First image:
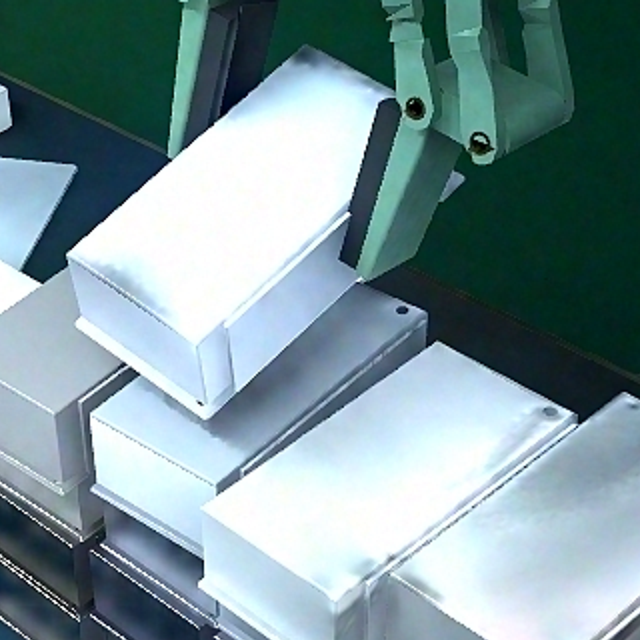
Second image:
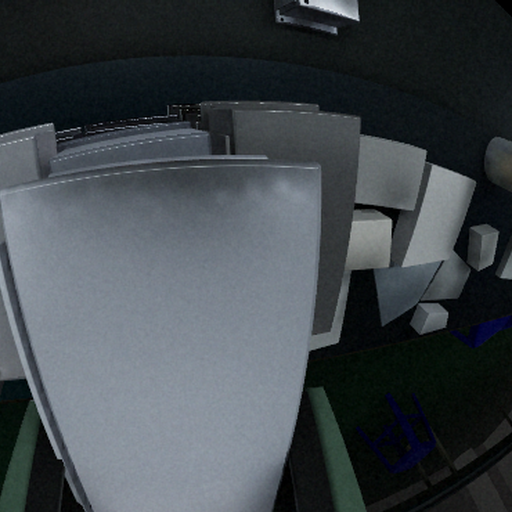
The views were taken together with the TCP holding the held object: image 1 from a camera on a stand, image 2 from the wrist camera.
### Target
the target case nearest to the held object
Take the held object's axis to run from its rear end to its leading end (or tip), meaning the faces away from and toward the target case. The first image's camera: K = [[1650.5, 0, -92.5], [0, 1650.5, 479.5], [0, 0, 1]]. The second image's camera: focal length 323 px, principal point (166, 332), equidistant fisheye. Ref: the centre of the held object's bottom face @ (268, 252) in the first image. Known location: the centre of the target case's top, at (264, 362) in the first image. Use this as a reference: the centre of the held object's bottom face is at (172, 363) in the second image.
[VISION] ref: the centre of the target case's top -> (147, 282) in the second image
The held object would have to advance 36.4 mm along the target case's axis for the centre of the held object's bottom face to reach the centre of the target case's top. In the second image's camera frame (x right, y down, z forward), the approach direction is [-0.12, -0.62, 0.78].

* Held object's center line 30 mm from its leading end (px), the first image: (262, 185)
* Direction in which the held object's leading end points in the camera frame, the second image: [0.03, -0.44, 0.90]
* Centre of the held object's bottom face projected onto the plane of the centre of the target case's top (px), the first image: (269, 347)
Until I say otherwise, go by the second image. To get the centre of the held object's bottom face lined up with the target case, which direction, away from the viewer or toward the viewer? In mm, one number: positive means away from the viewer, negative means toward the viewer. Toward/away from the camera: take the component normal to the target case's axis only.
-6.5
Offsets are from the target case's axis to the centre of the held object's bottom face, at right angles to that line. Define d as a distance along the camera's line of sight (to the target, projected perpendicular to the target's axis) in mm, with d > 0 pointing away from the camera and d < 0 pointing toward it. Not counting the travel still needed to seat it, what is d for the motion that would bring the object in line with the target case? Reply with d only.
-6.5
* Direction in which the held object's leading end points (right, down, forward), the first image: [0.24, 0.52, 0.82]
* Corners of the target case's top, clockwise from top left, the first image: (87, 411), (298, 252), (437, 313), (225, 489)
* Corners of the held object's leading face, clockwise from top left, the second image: (47, 174), (268, 155), (249, 477), (114, 482)
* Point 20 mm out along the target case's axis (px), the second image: (152, 314)
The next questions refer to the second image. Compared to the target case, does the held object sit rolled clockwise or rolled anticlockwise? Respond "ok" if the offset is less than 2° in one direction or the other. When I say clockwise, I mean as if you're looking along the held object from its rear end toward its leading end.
Clockwise
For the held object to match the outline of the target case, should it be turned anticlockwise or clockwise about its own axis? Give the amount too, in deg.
Anticlockwise, 3°
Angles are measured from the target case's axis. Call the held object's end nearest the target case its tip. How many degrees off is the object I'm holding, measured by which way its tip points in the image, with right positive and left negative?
7°
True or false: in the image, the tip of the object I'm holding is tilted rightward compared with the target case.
True
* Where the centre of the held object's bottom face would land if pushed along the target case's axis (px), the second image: (158, 296)
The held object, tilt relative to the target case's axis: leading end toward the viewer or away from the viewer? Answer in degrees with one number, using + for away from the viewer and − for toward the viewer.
13
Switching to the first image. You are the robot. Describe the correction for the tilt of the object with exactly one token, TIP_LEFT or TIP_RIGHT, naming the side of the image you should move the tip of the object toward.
TIP_LEFT
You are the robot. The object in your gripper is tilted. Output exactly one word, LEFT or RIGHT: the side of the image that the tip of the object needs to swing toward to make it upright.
LEFT
